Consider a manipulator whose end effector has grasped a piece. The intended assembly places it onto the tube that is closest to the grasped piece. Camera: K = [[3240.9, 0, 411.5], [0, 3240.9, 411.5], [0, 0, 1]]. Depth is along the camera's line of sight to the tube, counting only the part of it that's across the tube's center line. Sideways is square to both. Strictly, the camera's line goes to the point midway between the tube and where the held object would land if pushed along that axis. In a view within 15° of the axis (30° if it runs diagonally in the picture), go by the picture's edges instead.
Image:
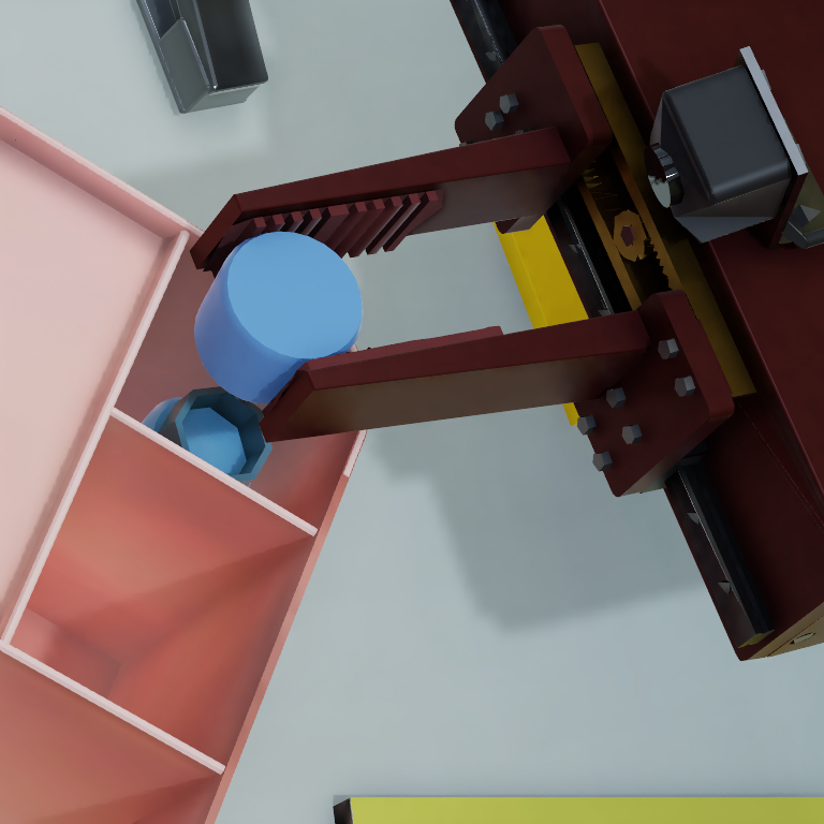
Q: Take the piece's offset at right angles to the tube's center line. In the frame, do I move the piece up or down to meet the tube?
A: down

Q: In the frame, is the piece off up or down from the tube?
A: up

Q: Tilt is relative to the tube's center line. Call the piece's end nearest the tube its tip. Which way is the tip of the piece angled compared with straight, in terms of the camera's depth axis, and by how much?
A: Away from the camera, 2°

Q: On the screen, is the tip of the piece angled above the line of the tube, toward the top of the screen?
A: No
